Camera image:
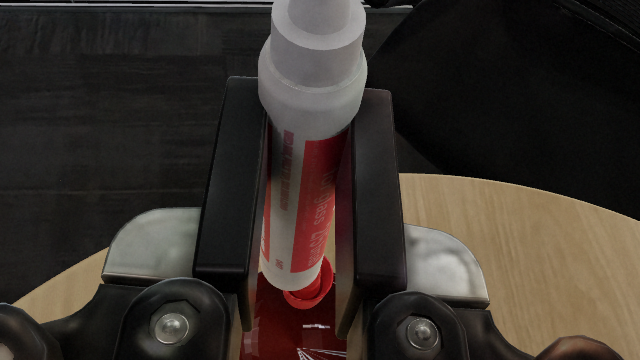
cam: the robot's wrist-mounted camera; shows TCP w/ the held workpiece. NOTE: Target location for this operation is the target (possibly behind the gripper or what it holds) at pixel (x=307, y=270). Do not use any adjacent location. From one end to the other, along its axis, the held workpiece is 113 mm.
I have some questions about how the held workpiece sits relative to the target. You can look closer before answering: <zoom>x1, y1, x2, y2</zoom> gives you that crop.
<zoom>240, 230, 340, 330</zoom>
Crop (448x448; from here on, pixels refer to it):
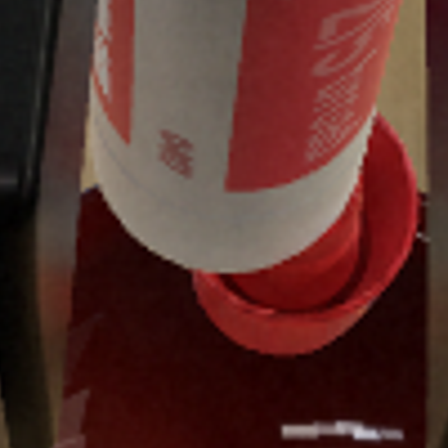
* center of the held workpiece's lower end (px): (227, 146)
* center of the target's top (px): (301, 180)
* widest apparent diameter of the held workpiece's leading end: 268 px
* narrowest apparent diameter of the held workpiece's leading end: 255 px
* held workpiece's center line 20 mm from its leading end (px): (239, 34)
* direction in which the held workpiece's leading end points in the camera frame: [-0.09, 0.47, 0.88]
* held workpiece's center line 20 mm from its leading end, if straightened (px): (235, 49)
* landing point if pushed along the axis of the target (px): (221, 206)
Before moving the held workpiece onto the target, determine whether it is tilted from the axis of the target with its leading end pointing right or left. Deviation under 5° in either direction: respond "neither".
neither
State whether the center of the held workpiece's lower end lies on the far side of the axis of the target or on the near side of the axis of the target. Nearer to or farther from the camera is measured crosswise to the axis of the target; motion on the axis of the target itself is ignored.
near side
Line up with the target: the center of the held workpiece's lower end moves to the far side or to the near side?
far side
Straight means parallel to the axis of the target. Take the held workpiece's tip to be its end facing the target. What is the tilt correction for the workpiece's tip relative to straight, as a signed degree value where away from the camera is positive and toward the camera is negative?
+3°
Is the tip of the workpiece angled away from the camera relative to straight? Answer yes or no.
no
